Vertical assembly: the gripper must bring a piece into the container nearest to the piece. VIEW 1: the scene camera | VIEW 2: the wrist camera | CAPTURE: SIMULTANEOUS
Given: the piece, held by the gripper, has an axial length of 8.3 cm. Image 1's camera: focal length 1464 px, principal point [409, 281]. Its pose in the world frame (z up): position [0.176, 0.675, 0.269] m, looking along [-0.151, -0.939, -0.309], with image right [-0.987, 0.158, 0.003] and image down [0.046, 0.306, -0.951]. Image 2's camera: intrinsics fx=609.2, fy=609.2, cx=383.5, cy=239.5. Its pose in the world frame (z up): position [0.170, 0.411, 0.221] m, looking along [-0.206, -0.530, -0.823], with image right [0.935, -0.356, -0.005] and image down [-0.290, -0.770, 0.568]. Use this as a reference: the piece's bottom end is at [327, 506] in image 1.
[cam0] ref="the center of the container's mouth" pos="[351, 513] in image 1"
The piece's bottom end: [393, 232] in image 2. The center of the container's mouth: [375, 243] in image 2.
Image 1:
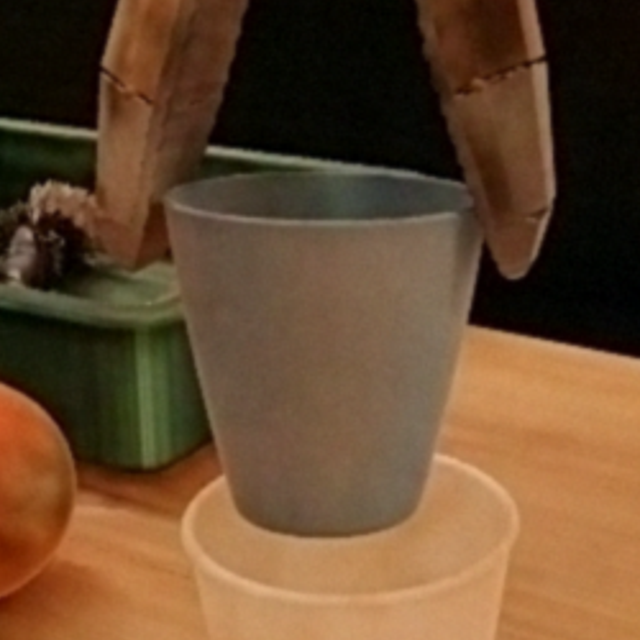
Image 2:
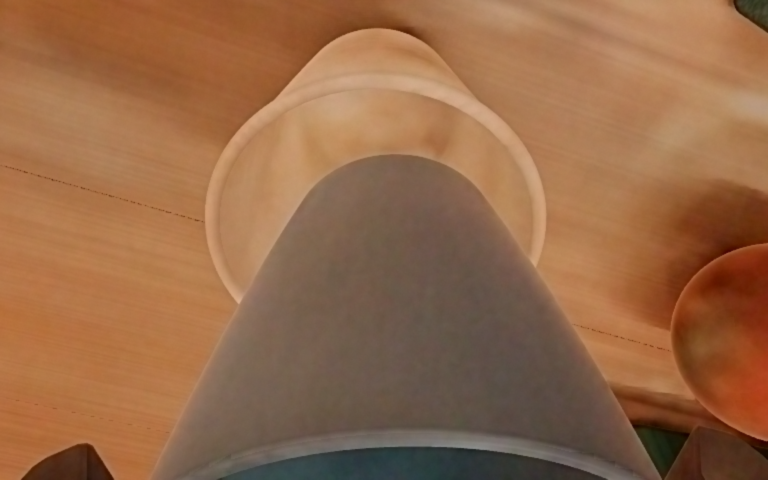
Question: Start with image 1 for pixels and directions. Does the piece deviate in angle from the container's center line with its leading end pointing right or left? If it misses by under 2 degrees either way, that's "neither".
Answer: neither
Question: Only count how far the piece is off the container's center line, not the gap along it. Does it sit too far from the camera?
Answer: No.
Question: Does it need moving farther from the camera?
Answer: Yes.
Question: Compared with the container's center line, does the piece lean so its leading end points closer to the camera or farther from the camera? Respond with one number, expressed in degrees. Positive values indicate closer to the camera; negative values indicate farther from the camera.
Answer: +6
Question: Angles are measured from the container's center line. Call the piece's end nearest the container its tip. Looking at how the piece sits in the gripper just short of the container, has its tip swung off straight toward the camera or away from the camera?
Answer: Its tip has swung 6° toward the camera.
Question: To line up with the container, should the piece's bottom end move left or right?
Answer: right
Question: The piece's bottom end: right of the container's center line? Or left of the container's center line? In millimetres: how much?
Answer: left, 6.2 mm
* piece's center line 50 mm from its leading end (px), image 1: [327, 320]
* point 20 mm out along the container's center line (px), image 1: [350, 444]
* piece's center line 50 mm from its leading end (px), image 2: [398, 402]
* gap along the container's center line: 4.6 mm
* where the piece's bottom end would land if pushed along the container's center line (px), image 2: [393, 222]
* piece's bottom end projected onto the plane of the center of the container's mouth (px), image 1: [327, 522]
